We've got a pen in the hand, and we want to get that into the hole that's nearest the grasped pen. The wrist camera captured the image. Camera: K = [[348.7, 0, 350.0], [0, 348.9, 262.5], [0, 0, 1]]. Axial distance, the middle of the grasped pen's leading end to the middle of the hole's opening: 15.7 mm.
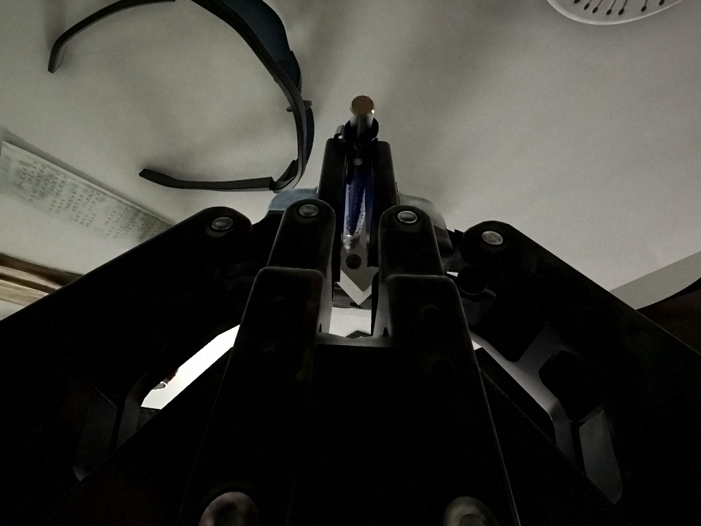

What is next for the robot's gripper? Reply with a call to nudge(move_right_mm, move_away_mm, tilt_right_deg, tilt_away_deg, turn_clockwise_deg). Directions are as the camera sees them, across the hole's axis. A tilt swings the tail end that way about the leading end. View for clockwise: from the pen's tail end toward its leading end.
nudge(3.7, 0.2, 1, 5, 0)
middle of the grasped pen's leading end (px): (349, 253)
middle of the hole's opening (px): (353, 261)
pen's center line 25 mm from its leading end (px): (350, 242)
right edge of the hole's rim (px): (361, 262)
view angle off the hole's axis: 19 degrees
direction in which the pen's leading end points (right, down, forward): [-0.03, 0.24, 0.97]
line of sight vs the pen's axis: 16 degrees
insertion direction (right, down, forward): [-0.05, 0.32, 0.95]
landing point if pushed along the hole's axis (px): (348, 260)
